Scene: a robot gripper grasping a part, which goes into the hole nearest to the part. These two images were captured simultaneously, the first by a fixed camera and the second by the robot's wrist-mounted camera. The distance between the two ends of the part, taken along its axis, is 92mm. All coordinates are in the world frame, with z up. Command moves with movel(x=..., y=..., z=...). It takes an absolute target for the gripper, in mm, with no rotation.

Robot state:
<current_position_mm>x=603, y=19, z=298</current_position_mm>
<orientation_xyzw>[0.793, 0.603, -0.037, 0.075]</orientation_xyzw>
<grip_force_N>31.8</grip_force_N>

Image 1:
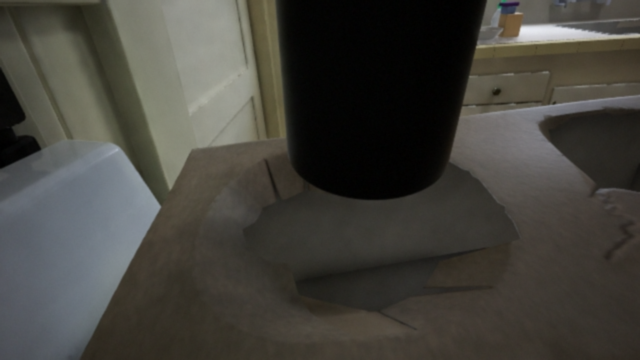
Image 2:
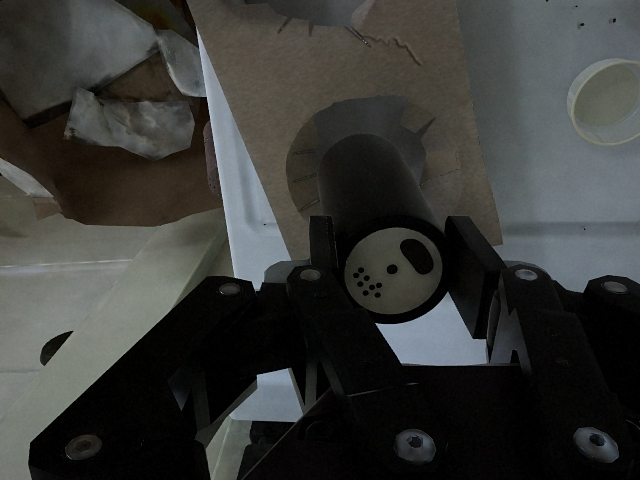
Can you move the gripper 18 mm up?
movel(x=603, y=19, z=316)
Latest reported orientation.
[0.793, 0.603, -0.037, 0.075]
